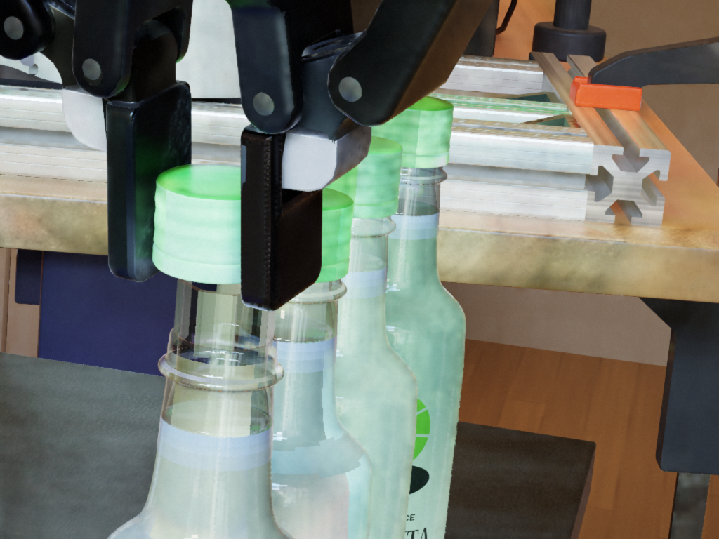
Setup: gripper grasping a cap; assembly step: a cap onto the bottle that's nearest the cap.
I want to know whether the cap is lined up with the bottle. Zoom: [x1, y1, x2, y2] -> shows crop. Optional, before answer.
[110, 120, 320, 330]
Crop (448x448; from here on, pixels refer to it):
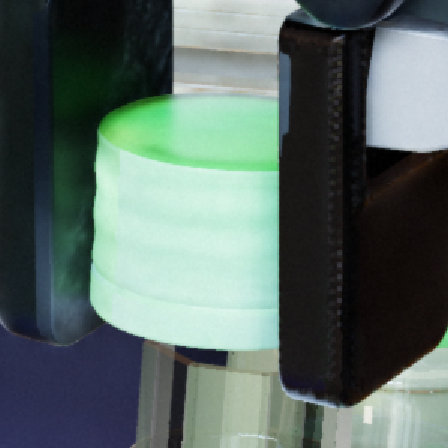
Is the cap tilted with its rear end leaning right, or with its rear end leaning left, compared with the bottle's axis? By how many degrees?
Left, 2 degrees
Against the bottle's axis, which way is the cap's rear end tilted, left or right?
Left
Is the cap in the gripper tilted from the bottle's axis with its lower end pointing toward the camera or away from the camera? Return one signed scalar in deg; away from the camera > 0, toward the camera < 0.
4
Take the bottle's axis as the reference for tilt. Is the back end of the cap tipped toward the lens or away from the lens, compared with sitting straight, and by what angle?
Toward the lens, 4°
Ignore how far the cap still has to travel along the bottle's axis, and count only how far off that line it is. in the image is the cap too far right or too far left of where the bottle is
too far left
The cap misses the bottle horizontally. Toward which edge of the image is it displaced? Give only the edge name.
left
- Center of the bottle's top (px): (251, 345)
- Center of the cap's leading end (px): (226, 306)
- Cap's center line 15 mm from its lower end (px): (232, 155)
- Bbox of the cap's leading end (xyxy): [91, 264, 360, 351]
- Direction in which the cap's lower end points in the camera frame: [-0.06, 0.95, 0.32]
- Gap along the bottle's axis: 3 mm
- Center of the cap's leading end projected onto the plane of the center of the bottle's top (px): (223, 339)
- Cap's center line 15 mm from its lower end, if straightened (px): (237, 153)
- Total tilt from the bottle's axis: 4 degrees
